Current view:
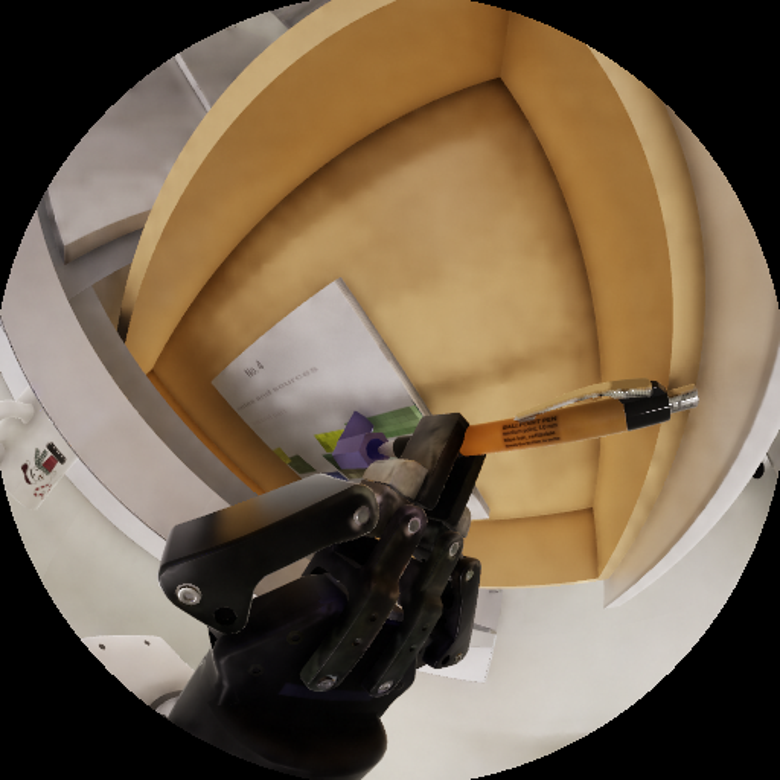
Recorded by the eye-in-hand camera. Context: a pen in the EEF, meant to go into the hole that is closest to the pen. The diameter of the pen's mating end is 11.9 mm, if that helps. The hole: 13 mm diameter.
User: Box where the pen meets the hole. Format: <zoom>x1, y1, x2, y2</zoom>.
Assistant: <zoom>290, 380, 450, 540</zoom>
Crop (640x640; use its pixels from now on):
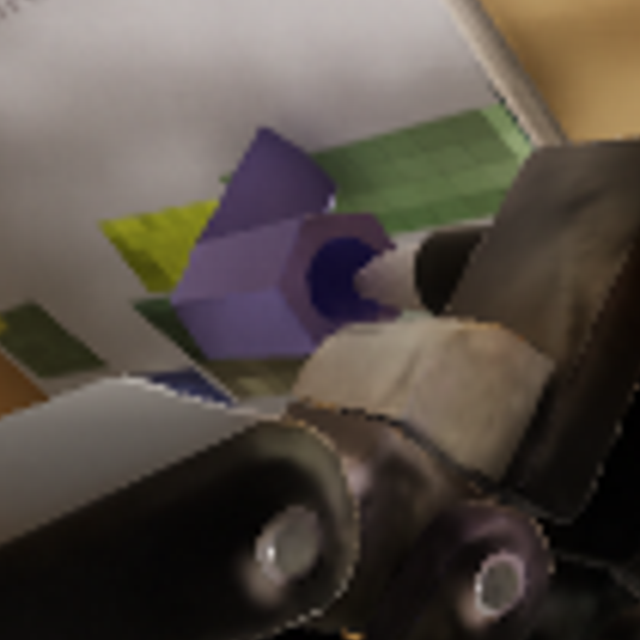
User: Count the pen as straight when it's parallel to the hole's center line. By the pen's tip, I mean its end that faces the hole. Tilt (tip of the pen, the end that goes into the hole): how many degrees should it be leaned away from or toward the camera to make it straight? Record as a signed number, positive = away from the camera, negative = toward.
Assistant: 7°
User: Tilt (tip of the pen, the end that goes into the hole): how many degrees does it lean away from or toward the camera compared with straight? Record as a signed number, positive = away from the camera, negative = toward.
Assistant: -7°
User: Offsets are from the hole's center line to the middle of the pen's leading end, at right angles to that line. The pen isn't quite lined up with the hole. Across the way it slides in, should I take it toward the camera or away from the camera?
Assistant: away
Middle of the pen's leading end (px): [363, 282]
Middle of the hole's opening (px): [347, 281]
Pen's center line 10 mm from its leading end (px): [412, 278]
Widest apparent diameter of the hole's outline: 91 px
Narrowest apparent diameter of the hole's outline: 79 px
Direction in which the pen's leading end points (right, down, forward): [-0.64, 0.22, 0.74]
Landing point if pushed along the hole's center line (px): [330, 287]
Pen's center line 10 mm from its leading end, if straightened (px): [404, 276]
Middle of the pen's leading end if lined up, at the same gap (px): [381, 276]
